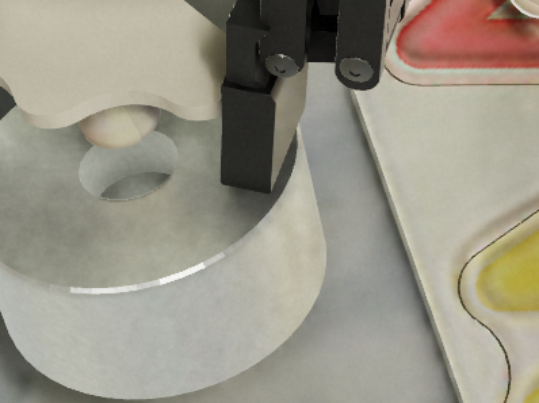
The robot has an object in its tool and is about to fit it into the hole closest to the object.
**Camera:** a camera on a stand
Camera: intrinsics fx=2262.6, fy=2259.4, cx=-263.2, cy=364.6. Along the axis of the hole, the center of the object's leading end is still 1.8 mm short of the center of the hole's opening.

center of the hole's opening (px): (128, 164)
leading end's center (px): (125, 128)
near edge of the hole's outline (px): (137, 197)
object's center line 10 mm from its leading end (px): (108, 84)
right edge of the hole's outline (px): (177, 149)
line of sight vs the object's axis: 45 degrees
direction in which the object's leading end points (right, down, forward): [0.38, 0.58, 0.72]
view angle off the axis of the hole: 47 degrees
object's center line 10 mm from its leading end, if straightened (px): (111, 80)
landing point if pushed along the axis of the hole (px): (127, 136)
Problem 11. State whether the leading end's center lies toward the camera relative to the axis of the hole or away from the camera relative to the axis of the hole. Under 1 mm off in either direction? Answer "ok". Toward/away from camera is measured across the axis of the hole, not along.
away
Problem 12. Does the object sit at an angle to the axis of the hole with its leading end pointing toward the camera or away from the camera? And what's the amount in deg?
3 degrees away
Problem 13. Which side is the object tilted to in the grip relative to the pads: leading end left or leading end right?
right
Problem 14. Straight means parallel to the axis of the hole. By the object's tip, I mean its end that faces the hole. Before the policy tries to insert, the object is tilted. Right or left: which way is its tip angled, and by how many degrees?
Right, 3 degrees
